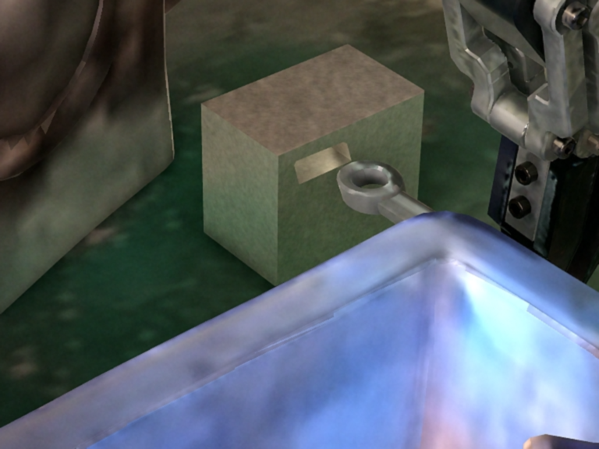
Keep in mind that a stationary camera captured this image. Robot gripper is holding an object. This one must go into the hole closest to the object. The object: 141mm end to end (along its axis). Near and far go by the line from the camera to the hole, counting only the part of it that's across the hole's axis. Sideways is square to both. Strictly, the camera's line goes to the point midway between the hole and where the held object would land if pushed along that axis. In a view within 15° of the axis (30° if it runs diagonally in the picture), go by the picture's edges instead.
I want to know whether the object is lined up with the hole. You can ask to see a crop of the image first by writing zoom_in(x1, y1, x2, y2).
zoom_in(200, 60, 430, 290)
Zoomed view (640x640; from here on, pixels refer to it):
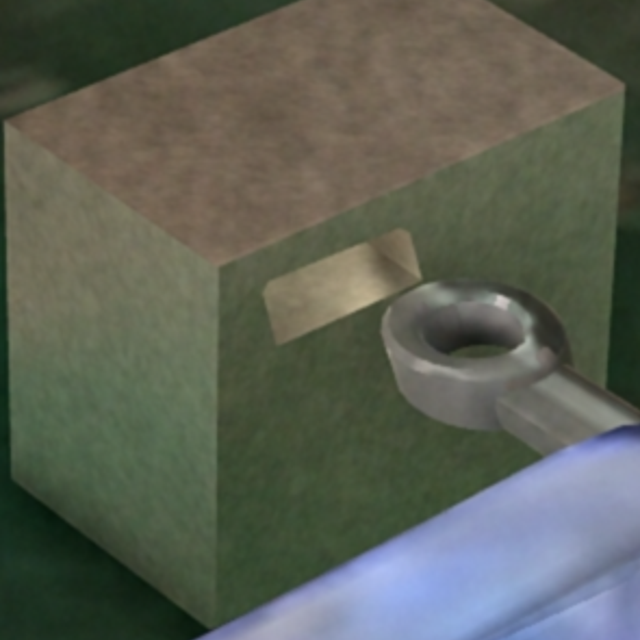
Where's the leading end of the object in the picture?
[415, 308]
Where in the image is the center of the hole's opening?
[343, 282]
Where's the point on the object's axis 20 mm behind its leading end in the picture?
[553, 398]
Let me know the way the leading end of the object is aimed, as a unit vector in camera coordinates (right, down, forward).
[-0.65, -0.46, 0.60]
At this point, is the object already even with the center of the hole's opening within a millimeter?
No
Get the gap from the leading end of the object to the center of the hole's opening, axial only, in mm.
14 mm
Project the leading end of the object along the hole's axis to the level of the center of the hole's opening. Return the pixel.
[326, 248]
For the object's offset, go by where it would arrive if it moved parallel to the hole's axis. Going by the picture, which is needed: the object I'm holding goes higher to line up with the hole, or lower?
lower
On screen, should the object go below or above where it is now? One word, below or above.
below
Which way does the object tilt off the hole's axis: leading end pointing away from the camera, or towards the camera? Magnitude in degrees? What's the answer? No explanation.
Towards, 1°
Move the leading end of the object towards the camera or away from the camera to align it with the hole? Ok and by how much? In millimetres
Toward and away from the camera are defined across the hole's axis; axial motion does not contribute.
Away, 5 mm
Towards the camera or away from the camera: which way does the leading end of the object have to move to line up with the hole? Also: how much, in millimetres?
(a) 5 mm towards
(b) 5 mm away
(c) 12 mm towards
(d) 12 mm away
b
